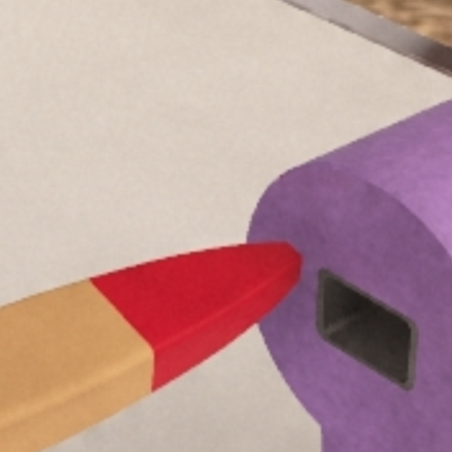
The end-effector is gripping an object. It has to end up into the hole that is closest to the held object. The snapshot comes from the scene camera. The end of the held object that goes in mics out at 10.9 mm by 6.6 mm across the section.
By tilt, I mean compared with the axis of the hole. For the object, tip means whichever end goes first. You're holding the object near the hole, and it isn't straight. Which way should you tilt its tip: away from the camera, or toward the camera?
away

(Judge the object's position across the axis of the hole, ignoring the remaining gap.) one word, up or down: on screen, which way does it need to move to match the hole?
down

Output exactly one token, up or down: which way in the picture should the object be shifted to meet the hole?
down

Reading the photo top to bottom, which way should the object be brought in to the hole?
Toward the bottom

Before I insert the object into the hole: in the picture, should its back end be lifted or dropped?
Dropped

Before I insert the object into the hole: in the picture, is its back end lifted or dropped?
Lifted

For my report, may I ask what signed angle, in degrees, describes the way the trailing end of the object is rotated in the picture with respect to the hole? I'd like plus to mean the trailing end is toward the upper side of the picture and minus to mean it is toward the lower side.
+3°

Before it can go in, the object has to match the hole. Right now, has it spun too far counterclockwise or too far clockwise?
clockwise

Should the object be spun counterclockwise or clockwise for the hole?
Counterclockwise

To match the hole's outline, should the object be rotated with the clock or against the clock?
against
